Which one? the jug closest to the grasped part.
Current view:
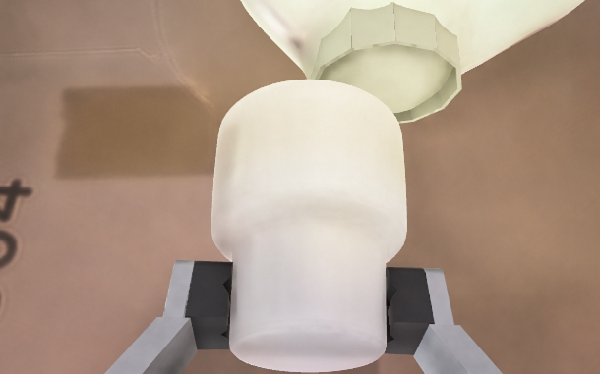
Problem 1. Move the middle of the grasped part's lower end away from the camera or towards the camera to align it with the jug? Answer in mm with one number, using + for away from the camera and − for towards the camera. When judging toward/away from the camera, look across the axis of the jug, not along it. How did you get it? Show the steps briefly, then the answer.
Leading end at (310, 141), jug at (385, 89)
Gap along the axis ≈ 22.2 mm
Pushed straight on, it lands at (311, 82)
Its miss has a component of 8.3 px towards the camera
Scale that way ≈ 1.64 px/mm
Offset = 8.3 / 1.64 = 5.1 mm
Answer: 5.1

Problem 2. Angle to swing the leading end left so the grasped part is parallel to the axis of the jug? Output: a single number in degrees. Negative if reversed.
-1

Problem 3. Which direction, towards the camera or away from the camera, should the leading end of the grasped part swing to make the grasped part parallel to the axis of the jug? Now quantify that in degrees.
towards, 11 deg
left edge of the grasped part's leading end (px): (221, 144)
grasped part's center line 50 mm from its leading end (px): (308, 289)
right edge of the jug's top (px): (462, 86)
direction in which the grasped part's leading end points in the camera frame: [0.01, -0.83, 0.56]
